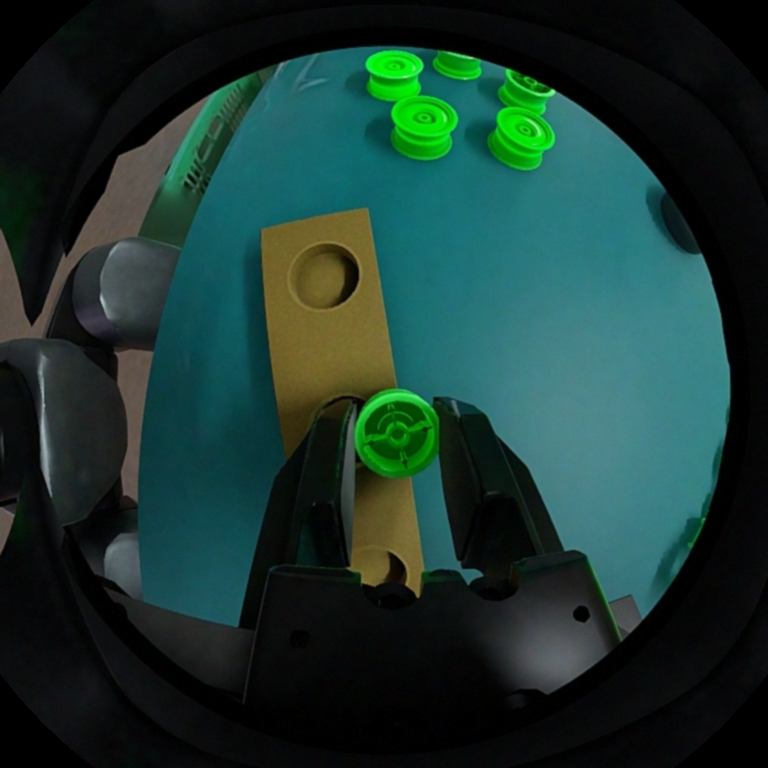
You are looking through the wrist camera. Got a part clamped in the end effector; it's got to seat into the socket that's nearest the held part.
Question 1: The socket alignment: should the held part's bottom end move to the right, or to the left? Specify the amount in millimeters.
18 mm left
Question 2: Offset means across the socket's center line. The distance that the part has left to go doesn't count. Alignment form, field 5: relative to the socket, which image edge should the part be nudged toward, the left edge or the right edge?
Left edge
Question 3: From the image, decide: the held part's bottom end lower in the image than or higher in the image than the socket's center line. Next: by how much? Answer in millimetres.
3 mm higher
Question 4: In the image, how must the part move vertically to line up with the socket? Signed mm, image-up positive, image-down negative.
-3 mm
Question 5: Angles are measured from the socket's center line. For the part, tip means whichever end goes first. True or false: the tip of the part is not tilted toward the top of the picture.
False
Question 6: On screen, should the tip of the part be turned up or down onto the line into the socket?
down
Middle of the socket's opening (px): [346, 433]
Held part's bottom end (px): [395, 426]
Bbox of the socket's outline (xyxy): [310, 395, 383, 469]
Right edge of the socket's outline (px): [384, 433]
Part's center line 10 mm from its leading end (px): [397, 432]
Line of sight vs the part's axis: 11°
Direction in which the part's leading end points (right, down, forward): [-0.02, -0.06, 1.00]
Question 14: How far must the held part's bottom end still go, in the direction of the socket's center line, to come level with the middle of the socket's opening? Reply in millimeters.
Hard to tell when looking along the axis: about 0 to 9 mm. A look from the side would help.
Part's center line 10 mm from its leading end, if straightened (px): [396, 430]
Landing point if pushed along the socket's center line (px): [395, 425]
